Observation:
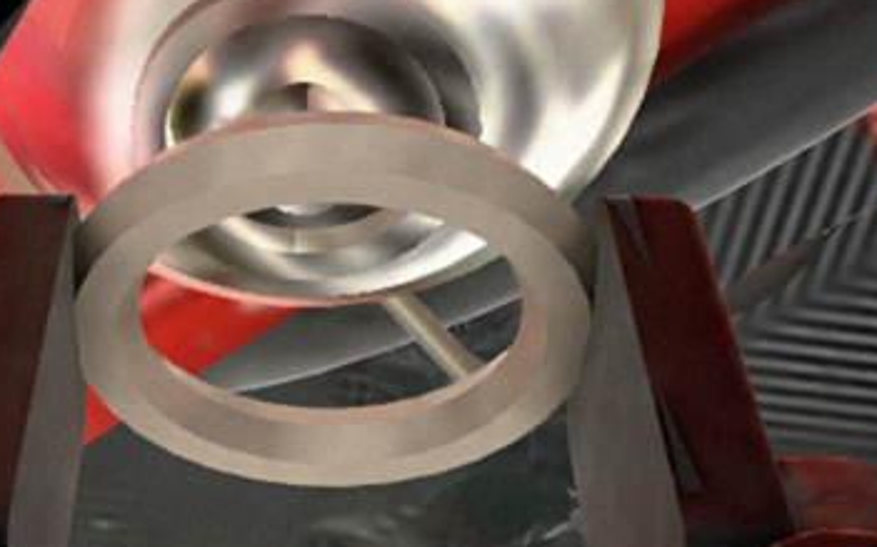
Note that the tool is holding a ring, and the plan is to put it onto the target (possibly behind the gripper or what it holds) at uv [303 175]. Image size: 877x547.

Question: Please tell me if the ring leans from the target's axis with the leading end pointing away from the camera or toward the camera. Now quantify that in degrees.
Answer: 15° toward

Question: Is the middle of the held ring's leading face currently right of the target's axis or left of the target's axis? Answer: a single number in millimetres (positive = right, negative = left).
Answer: 2.0
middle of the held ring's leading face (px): x=328, y=287
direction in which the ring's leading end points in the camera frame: [0.06, -0.78, 0.62]
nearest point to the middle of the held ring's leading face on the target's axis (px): x=301, y=291
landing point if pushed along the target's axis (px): x=328, y=171
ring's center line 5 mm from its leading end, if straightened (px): x=328, y=327
